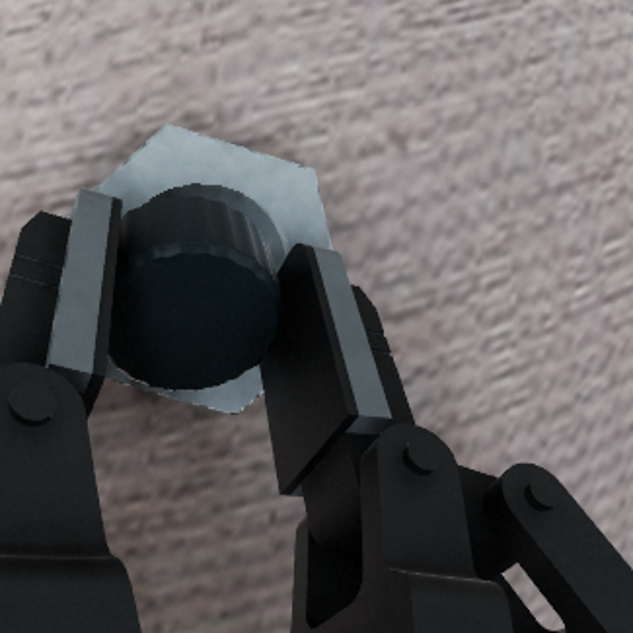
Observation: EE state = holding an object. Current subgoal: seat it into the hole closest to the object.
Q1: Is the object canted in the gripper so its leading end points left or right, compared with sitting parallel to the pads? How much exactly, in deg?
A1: 0 deg

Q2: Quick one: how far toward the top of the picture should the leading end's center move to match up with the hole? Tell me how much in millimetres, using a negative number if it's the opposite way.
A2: -2

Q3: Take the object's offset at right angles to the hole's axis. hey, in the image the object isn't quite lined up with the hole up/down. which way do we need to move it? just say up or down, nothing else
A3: down

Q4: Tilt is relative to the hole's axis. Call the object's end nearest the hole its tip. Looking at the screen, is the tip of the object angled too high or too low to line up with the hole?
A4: Too high

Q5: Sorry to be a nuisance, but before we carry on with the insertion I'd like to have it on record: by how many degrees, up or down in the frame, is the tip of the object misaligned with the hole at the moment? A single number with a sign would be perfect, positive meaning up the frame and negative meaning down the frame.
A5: +25°

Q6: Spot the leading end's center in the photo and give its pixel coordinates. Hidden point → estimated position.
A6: [182, 273]

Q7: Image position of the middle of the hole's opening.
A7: [201, 275]

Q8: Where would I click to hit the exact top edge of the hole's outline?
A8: [201, 183]

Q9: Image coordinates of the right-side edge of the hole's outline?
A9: [293, 273]

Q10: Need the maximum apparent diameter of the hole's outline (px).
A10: 185 px

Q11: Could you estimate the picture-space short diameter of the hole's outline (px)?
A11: 179 px

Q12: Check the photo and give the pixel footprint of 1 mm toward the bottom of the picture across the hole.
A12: 5.2

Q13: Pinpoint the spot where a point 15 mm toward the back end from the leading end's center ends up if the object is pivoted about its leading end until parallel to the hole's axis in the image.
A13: [183, 289]

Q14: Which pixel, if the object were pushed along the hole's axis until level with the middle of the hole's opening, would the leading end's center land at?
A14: [182, 267]
